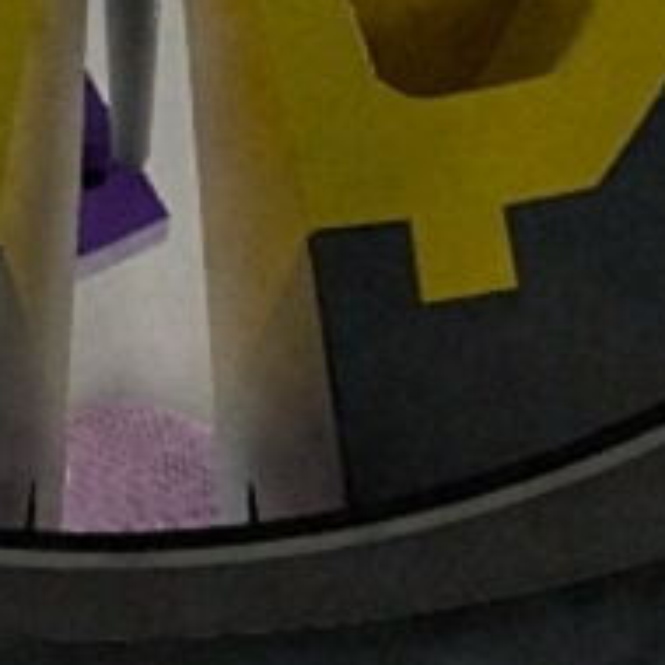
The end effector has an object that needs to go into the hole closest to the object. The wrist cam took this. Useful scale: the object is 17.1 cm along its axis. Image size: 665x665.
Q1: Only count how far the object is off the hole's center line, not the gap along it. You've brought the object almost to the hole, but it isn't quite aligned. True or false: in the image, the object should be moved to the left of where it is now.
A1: True

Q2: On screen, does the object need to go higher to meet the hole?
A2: No

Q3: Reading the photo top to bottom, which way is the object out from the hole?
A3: Toward the top
